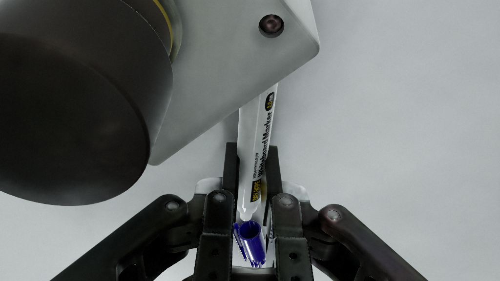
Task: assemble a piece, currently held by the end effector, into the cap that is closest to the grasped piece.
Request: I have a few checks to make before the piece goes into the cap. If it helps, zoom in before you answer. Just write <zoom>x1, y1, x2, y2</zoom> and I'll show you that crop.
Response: <zoom>190, 170, 290, 270</zoom>
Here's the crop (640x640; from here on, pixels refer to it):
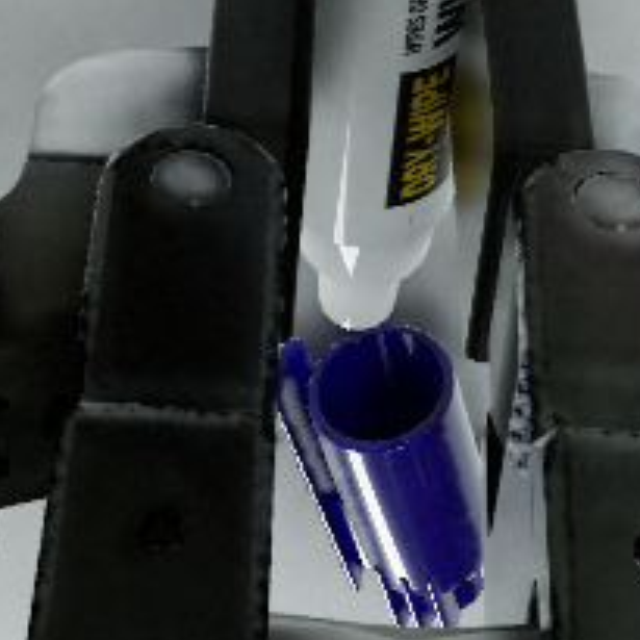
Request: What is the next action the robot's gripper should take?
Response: Swing the piece's tail end 12 degrees left and 11 degrees farther from the camera, pivoting on its leading end. Move the piece 0.29 cm farther from the camera. Then push it straight in.
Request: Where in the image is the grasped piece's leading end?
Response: (353, 335)
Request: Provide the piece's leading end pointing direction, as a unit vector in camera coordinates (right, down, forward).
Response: [-0.06, 0.67, 0.74]
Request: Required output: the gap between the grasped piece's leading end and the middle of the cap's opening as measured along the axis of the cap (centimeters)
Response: 1.29
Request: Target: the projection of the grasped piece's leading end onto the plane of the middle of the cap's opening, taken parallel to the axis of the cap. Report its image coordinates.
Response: (378, 410)
